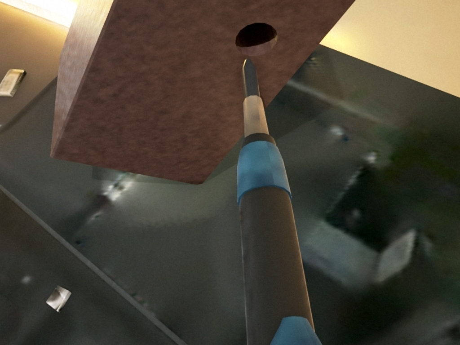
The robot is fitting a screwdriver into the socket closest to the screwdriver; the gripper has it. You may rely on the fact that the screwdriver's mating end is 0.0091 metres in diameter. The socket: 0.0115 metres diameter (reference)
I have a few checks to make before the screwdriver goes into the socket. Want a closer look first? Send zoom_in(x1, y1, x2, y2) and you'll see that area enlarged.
zoom_in(130, 0, 350, 220)
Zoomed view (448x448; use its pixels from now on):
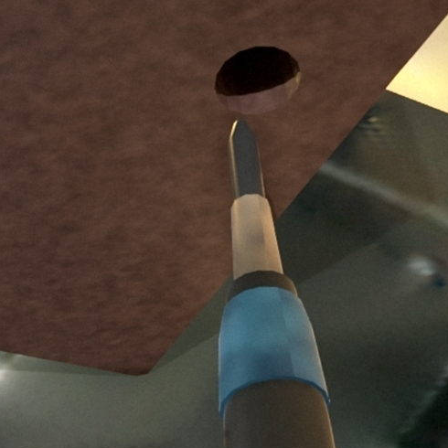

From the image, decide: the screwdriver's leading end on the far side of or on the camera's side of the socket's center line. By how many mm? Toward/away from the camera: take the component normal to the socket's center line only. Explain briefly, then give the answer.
Leading end at x=240, y=124, socket at x=257, y=81
Gap along the axis ≈ 5.8 mm
Pushed straight in, it lands at x=234, y=94
Its miss has a component of 7.1 px away from the camera
Scale that way ≈ 5.66 px/mm
Offset = 7.1 / 5.66 = 1.3 mm
Answer: 1.3 mm to the far side

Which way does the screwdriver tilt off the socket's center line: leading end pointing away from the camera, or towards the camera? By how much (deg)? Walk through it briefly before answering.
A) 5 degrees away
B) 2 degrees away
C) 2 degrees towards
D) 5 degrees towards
Leading end at x=240, y=124
30 mm back along its center line: x=260, y=293
If it were straight, that would be at x=278, y=304
The difference has a component of 13.1 px towards the camera
At about 5.14 px/mm, that's 13.1 / 5.14 = 2.5 mm
Its tail end leans asin(2.5 / 30) = 5° that way, so its leading end points away from the camera
Answer: A

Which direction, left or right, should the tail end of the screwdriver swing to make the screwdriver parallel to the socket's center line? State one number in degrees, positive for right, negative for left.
3
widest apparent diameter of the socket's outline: 88 px
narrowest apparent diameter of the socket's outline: 66 px
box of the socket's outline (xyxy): [214, 46, 299, 114]
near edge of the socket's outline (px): x=250, y=47
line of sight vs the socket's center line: 42 degrees
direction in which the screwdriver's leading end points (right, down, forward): [-0.05, -0.78, 0.62]
